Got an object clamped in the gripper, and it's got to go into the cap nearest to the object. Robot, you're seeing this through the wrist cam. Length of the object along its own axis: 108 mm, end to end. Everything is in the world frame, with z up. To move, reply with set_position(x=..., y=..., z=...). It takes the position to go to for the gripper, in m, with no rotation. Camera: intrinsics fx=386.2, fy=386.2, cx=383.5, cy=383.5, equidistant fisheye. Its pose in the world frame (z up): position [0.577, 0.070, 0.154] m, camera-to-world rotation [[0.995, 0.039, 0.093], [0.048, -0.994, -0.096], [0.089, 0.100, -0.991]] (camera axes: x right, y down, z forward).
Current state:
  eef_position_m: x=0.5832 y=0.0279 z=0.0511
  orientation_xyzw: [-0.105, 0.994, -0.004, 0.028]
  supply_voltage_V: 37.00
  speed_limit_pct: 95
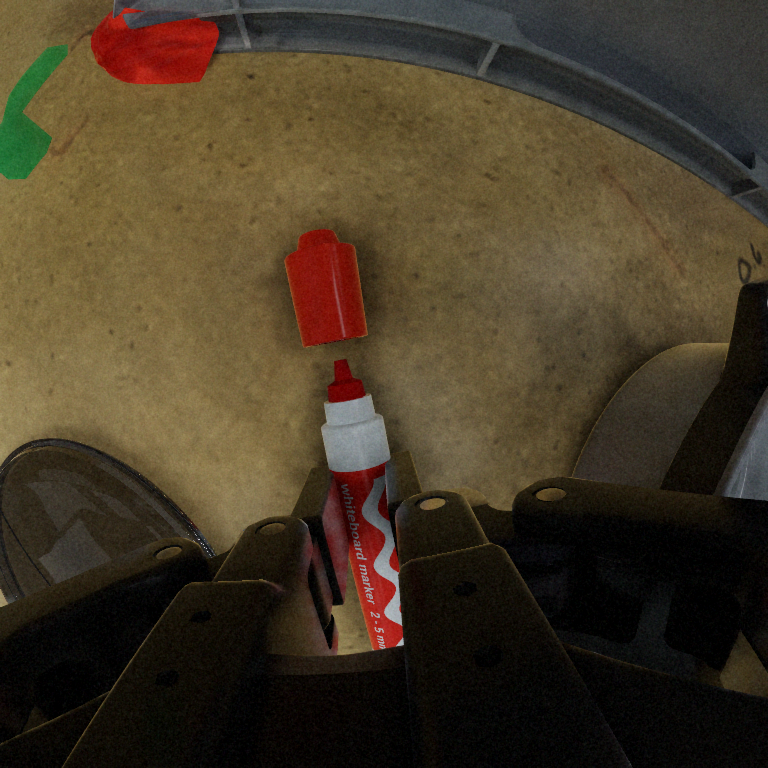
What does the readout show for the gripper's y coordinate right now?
0.0279
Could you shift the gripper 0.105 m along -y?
set_position(x=0.5832, y=-0.0771, z=0.0511)
